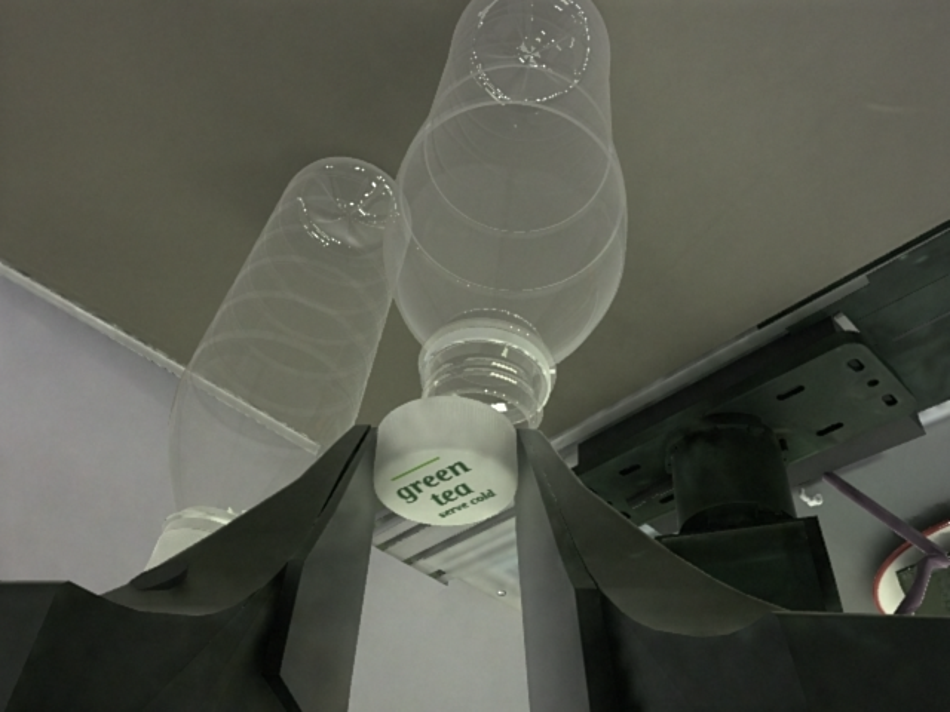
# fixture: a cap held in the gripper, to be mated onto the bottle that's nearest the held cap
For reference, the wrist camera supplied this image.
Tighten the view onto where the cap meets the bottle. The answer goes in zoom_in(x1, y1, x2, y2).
zoom_in(300, 300, 580, 580)
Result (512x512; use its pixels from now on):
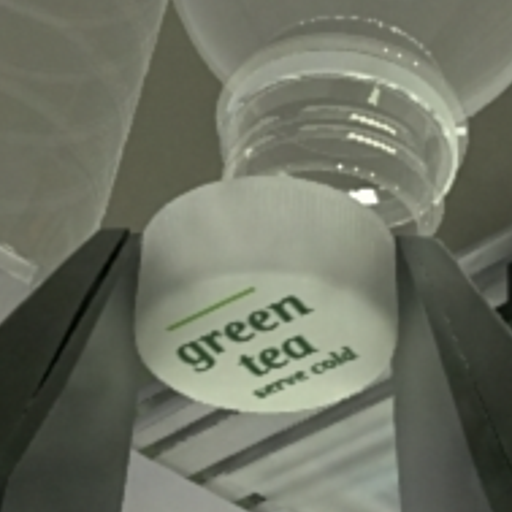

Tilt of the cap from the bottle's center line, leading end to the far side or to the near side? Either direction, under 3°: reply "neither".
neither

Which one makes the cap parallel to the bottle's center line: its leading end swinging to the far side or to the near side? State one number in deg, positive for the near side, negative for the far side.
0

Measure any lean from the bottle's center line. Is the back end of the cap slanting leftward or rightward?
It slants rightward.

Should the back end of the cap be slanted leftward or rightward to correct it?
It should be slanted leftward.

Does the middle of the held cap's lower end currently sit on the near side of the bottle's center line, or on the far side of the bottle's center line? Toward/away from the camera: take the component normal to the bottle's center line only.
far side

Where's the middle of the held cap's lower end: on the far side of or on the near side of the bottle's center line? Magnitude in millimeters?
2.7 mm to the far side

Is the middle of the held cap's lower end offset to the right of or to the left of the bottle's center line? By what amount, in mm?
6.4 mm left

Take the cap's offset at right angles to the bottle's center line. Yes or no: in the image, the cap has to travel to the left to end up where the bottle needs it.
No

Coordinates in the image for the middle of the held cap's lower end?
[268, 258]

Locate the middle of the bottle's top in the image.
[327, 233]

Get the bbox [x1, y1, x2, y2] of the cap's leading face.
[140, 174, 396, 331]

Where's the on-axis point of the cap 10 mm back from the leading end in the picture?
[266, 329]

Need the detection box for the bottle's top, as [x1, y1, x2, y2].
[225, 162, 431, 296]

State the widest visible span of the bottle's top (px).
206

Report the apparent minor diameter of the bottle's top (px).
130

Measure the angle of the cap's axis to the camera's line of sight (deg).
53

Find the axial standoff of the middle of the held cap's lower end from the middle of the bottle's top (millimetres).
3.1

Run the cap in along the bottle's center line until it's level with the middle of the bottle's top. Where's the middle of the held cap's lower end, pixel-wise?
[272, 238]

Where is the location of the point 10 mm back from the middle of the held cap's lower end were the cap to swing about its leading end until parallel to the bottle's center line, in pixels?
[256, 328]
